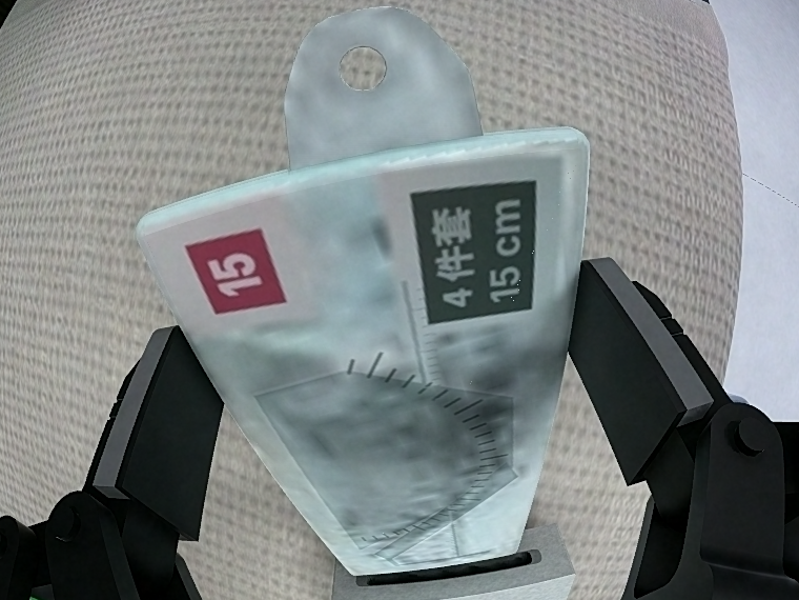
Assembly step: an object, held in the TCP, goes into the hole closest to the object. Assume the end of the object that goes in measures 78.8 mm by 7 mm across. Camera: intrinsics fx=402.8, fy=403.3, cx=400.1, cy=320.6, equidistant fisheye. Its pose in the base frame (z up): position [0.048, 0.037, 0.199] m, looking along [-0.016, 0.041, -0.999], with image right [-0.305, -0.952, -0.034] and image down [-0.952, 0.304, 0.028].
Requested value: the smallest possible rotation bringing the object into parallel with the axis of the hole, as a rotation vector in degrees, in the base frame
[2, 13, 1]
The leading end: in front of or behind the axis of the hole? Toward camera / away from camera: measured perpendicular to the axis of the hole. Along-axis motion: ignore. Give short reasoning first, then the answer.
Leading end at [433, 562], hole at [449, 571]
Gap along the axis ≈ 5.4 mm
Pushed straight in, it lands at [434, 567]
Its miss has a component of 5.6 px away from the viewer
Scale that way ≈ 1.73 px/mm
Offset = 5.6 / 1.73 = 3.2 mm
Answer: behind
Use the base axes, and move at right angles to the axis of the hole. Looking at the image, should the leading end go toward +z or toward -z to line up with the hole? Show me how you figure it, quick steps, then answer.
Move to the right ≈ 6.5 mm, along [-0.15, -0.99, -0.03]
Move away from the viewer ≈ -3.3 mm, along [0.39, -0.03, -0.92]
z: 6.5 × -0.03 + -3.3 × -0.92 = 2.8 mm
Answer: +z
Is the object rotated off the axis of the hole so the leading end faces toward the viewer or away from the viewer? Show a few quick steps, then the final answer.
Leading end at [433, 562]
50 mm back along its center line: [425, 523]
If it were straight, that would be at [422, 497]
The difference has a component of 23.8 px toward the viewer
At about 2.04 px/mm, that's 23.8 / 2.04 = 11.7 mm
Its tail end leans asin(11.7 / 50) = 14° that way, so its leading end points away from the viewer
Answer: away
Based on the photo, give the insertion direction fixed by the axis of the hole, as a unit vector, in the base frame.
[-0.91, 0.15, -0.39]
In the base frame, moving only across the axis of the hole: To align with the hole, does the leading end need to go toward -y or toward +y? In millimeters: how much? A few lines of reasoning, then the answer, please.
Move to the right ≈ 6.5 mm, along [-0.15, -0.99, -0.03]
Move away from the viewer ≈ -3.3 mm, along [0.39, -0.03, -0.92]
y: 6.5 × -0.99 + -3.3 × -0.03 = -6.3 mm
Answer: -y, 6.3 mm
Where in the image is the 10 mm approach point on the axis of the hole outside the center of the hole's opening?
[447, 561]
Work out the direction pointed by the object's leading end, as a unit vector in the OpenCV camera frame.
[0.12, 0.78, 0.62]
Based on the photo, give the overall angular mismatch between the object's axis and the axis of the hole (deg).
13°
